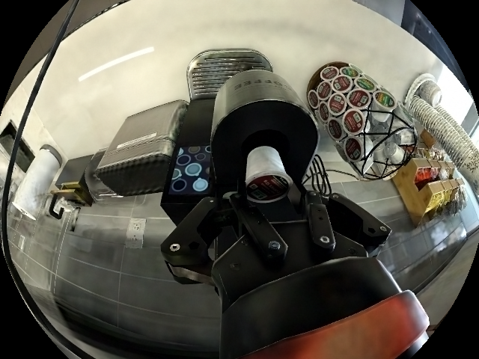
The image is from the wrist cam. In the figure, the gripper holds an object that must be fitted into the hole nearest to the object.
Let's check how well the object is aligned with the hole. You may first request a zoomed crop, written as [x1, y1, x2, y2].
[200, 120, 300, 220]
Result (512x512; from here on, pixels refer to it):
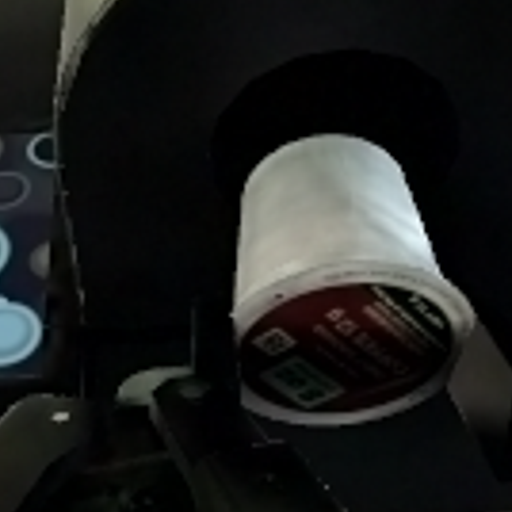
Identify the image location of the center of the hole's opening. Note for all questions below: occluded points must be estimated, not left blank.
(336, 151)
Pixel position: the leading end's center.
(322, 192)
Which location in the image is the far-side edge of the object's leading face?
(334, 245)
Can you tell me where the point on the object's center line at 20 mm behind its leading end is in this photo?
(332, 257)
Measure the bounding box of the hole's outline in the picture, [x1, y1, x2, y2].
[208, 49, 459, 236]
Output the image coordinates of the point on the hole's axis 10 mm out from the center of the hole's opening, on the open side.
(344, 184)
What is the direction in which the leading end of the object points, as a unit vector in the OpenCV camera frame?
[0.00, -0.77, 0.64]
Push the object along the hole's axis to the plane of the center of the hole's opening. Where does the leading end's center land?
(321, 183)
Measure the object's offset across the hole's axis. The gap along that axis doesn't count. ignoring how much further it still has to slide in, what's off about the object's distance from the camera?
it's too far
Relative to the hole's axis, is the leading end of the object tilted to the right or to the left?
right
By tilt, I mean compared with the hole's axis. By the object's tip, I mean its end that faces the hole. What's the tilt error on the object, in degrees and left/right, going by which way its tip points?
2° right
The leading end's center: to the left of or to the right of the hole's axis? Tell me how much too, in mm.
4.8 mm left
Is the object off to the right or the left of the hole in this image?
The left
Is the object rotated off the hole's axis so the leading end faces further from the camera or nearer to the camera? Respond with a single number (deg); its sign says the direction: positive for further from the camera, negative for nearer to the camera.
4
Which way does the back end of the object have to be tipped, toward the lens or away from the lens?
Away from the lens
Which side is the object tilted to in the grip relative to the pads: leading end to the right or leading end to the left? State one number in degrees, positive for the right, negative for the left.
1
